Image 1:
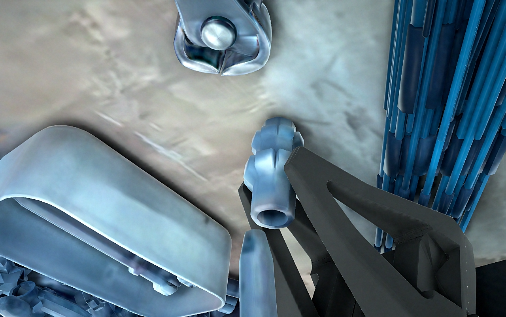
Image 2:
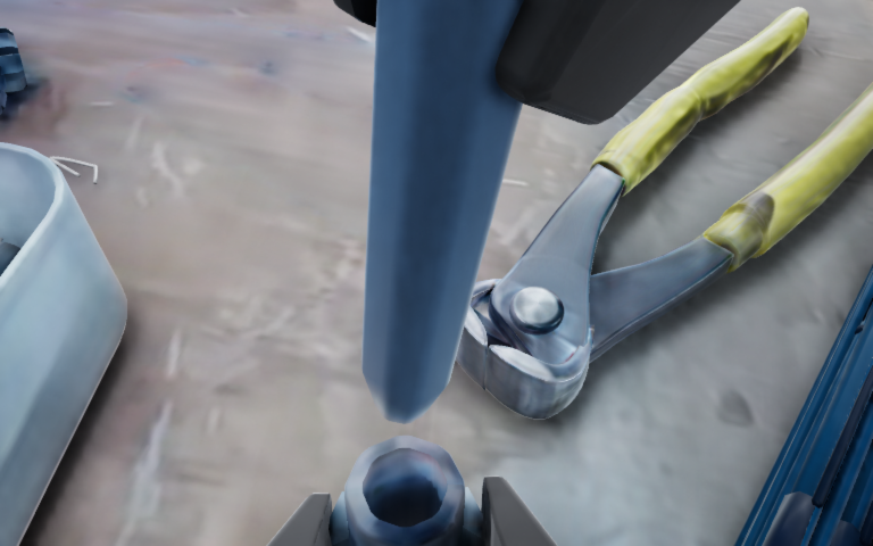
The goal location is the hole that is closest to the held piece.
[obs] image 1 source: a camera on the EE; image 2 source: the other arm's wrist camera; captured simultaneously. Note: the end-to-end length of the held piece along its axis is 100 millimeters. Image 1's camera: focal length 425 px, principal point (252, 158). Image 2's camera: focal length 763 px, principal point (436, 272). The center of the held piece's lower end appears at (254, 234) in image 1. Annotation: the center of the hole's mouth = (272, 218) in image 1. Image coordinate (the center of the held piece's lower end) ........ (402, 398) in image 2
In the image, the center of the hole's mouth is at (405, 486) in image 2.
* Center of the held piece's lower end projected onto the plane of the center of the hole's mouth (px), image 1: (257, 209)
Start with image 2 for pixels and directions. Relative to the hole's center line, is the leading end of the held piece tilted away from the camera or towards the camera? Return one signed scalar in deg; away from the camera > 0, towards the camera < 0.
5
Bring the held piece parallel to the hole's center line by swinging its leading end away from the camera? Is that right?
No
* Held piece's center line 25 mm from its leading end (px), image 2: (420, 279)
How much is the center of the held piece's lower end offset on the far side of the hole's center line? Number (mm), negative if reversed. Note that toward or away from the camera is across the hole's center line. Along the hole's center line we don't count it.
7.0
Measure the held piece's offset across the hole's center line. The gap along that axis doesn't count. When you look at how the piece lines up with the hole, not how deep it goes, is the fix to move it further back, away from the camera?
No
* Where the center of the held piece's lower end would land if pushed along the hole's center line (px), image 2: (402, 436)
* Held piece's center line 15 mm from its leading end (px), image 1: (256, 279)
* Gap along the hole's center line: 9.4 mm
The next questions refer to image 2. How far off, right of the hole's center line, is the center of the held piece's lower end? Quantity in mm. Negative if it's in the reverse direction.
-0.2
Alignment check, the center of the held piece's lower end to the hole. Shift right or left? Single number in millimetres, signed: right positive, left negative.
0.2
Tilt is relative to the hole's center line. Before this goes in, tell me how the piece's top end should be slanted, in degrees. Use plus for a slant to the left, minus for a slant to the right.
+4°
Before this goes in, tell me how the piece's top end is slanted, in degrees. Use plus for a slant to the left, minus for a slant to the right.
-4°
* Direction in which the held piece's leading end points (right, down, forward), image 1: [-0.04, -0.77, 0.64]
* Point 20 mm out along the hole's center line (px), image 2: (403, 401)
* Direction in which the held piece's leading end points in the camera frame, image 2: [-0.10, 0.58, 0.81]
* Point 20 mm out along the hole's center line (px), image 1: (269, 273)
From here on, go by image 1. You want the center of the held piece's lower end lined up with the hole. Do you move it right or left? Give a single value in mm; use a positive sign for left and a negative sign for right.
-5.4
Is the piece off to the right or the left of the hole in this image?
The left
